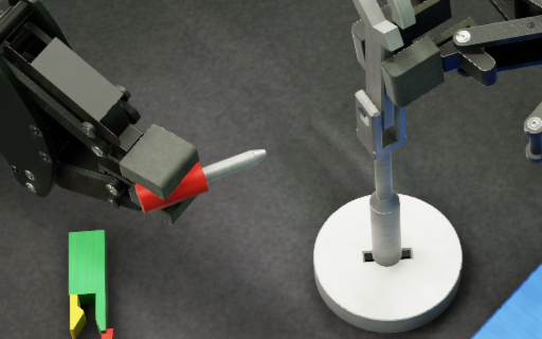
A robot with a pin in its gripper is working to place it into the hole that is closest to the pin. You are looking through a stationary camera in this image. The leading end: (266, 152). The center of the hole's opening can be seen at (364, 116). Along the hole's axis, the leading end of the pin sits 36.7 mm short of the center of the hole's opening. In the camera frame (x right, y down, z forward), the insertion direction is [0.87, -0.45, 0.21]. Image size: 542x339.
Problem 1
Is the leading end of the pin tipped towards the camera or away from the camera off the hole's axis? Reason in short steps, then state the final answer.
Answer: Leading end at (266, 152)
30 mm back along its center line: (179, 184)
If it were straight, that would be at (184, 194)
The difference has a component of 1.5 px away from the camera
At about 0.52 px/mm, that's 1.5 / 0.52 = 2.9 mm
Its tail end leans asin(2.9 / 30) = 6° that way, so its leading end points towards the camera
=> towards
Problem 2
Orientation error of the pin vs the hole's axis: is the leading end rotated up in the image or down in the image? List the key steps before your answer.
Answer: Leading end at (266, 152)
30 mm back along its center line: (179, 184)
If it were straight, that would be at (184, 194)
The difference has a component of 11.3 px up in the image
At about 3.11 px/mm, that's 11.3 / 3.11 = 3.6 mm
Its tail end leans asin(3.6 / 30) = 7° that way, so its leading end points down in the image
=> down
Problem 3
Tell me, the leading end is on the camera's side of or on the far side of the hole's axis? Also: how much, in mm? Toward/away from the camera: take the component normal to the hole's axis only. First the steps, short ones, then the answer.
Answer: Leading end at (266, 152), hole at (364, 116)
Gap along the axis ≈ 36.7 mm
Pushed straight in, it lands at (363, 103)
Its miss has a component of 5.3 px towards the camera
Scale that way ≈ 0.82 px/mm
Offset = 5.3 / 0.82 = 6.5 mm
=> camera's side, 6.5 mm
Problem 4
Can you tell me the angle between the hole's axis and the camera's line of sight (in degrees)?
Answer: 74°
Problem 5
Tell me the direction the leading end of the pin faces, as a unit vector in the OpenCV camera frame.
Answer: [0.93, -0.34, 0.12]
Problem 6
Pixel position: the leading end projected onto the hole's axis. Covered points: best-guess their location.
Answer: (267, 165)
